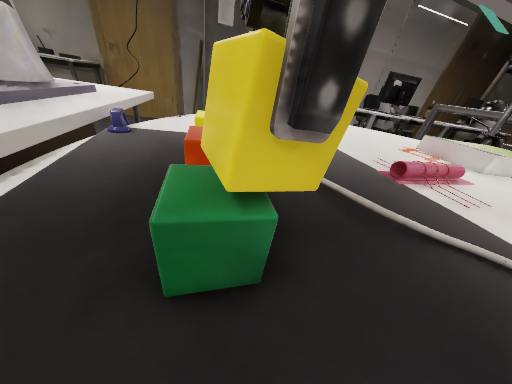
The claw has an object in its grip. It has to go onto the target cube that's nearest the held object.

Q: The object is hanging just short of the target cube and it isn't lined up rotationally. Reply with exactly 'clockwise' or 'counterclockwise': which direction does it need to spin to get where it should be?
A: clockwise
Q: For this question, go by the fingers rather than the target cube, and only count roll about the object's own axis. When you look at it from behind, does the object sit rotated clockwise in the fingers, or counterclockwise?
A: counterclockwise
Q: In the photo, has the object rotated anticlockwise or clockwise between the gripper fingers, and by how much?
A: It has rotated 12° anticlockwise between the fingers.
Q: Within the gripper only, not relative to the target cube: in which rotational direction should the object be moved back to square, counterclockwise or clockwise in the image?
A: Clockwise
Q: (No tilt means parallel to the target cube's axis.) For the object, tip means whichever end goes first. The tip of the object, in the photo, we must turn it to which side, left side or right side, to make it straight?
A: right
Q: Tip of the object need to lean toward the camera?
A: No
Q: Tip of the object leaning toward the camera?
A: Yes
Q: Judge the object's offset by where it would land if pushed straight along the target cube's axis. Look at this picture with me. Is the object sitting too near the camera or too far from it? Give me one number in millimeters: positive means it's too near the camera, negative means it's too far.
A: -12.3 mm
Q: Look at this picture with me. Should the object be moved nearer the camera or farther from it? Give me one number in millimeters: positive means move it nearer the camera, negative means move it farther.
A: +12.3 mm
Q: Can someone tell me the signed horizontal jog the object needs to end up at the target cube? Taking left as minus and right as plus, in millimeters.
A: -18.7 mm
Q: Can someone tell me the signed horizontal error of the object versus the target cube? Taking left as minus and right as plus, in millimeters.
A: +18.7 mm
